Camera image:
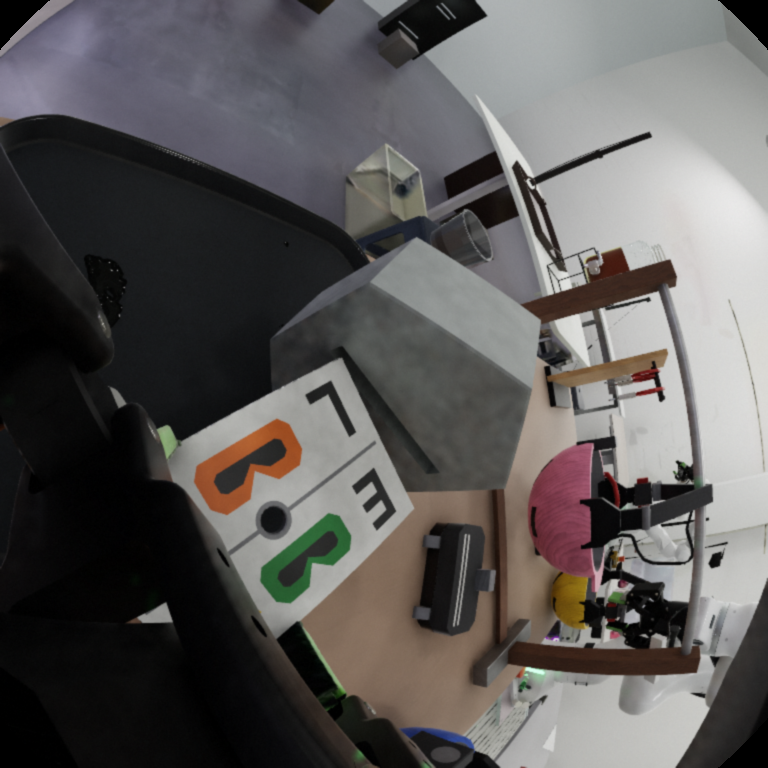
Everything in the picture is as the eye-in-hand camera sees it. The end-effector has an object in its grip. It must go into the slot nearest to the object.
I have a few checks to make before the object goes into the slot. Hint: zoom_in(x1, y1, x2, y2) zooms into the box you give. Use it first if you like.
zoom_in(90, 290, 480, 680)
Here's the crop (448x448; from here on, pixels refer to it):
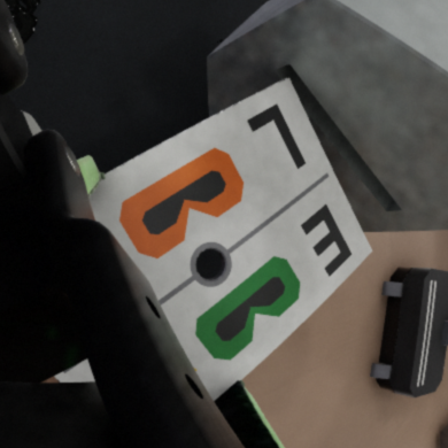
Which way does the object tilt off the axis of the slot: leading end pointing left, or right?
right
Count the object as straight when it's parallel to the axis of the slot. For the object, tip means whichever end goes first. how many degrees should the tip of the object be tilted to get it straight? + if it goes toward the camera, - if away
+7°
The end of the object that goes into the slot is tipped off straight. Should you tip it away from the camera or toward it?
toward
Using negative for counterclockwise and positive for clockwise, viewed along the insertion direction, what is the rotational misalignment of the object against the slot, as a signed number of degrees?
-2°
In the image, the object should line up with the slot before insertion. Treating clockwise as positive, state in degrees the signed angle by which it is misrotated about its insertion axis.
-2°
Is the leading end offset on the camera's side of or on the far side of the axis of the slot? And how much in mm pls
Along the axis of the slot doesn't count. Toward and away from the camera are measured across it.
camera's side, 0.5 mm
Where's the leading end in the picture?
(330, 170)
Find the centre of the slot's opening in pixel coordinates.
(344, 147)
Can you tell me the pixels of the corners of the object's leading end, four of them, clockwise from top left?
(284, 79), (289, 77), (372, 250), (367, 249)
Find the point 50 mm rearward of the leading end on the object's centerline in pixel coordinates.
(222, 254)
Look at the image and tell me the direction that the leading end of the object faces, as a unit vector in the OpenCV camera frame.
[0.61, -0.40, 0.68]
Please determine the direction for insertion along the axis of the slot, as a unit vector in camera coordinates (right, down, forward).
[0.40, -0.64, 0.65]
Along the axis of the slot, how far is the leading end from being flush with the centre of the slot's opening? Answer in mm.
11.9 mm
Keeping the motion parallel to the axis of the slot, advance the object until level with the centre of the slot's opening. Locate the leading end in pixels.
(344, 146)
